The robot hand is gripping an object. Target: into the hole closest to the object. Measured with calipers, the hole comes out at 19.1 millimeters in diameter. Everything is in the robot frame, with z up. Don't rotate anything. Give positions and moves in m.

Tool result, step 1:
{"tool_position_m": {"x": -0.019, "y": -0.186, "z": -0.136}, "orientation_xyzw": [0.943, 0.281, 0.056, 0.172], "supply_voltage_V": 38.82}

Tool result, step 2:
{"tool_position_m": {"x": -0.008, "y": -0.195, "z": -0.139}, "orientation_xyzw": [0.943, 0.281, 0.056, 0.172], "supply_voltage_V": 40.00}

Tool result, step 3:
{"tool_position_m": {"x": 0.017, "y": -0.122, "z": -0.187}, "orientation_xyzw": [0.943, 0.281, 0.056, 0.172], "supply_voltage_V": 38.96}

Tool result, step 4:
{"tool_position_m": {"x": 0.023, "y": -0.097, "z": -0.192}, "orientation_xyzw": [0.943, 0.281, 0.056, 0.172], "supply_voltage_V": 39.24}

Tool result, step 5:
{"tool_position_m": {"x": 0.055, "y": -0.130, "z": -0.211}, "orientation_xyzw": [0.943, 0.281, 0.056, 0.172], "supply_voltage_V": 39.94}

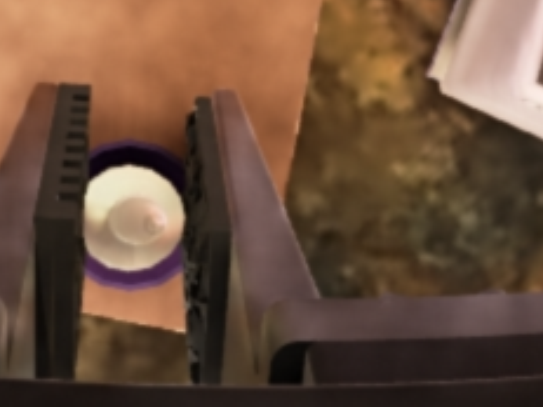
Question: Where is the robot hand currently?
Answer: {"x": 0.055, "y": -0.130, "z": -0.211}

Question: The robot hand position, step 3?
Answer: {"x": 0.017, "y": -0.122, "z": -0.187}

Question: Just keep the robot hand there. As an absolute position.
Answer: {"x": 0.055, "y": -0.130, "z": -0.211}
